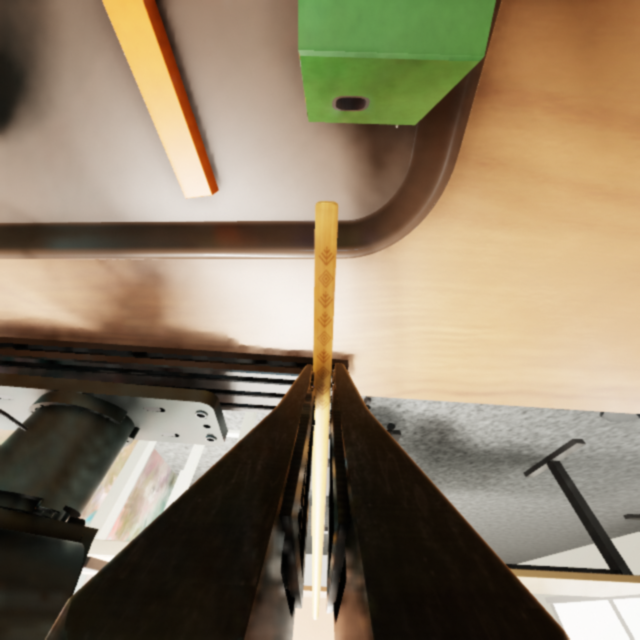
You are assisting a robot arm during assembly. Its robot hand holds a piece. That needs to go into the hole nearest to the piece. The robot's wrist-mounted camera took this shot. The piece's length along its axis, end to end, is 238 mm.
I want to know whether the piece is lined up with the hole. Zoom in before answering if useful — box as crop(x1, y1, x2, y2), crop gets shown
crop(200, 90, 470, 360)
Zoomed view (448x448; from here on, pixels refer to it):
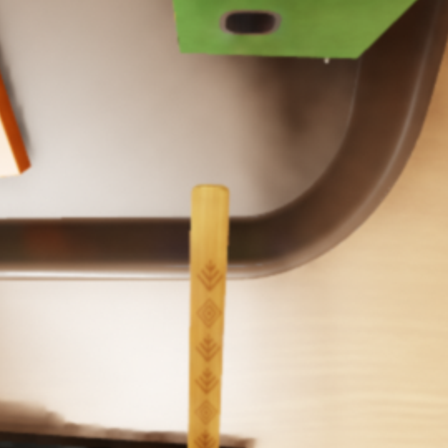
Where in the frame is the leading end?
[210, 185]
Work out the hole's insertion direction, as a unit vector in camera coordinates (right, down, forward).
[0.03, -0.93, -0.38]
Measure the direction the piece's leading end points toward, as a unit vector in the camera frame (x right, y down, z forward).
[0.02, -0.93, -0.36]
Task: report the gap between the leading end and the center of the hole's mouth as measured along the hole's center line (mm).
23.1 mm
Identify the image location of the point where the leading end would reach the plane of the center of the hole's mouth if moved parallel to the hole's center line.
[215, 24]
